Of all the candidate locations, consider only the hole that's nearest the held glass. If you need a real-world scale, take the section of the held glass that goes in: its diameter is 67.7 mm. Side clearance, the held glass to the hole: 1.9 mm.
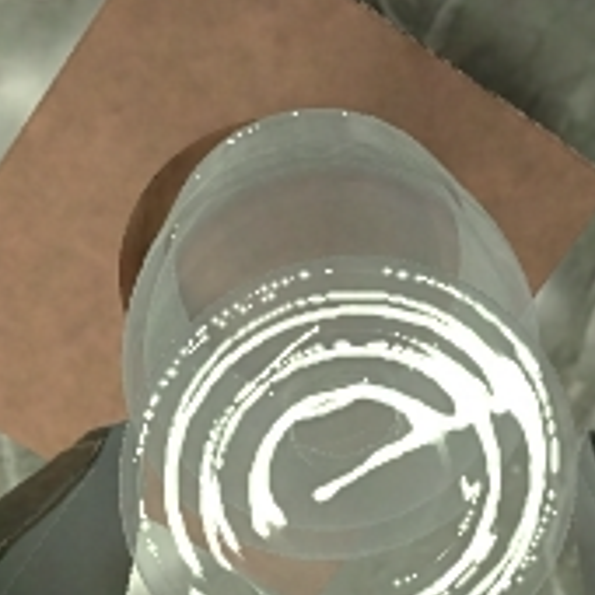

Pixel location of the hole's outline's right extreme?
x=441, y=285
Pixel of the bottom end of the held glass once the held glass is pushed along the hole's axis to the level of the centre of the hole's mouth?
x=320, y=257
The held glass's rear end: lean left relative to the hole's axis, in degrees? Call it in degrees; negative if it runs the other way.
-2
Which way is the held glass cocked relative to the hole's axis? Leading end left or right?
Left
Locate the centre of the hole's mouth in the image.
x=282, y=276
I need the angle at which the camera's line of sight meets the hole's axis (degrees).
17°
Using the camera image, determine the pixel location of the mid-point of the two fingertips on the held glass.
x=354, y=405
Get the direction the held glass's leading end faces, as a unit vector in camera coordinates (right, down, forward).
[-0.11, -0.14, 0.98]
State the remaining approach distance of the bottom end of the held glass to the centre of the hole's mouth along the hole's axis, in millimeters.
Can't tell exactly at this size: roughly 0 to 11 mm. A closer look would help.
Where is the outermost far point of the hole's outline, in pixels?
x=273, y=427
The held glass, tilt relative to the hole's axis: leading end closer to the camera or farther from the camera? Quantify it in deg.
Farther, 2°
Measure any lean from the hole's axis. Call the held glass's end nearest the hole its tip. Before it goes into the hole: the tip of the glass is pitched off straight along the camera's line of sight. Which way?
Away from the lens
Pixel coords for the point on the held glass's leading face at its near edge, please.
x=329, y=107
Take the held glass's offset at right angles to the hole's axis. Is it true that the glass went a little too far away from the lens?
No
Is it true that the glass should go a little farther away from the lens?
Yes
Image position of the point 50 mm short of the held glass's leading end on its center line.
x=330, y=326
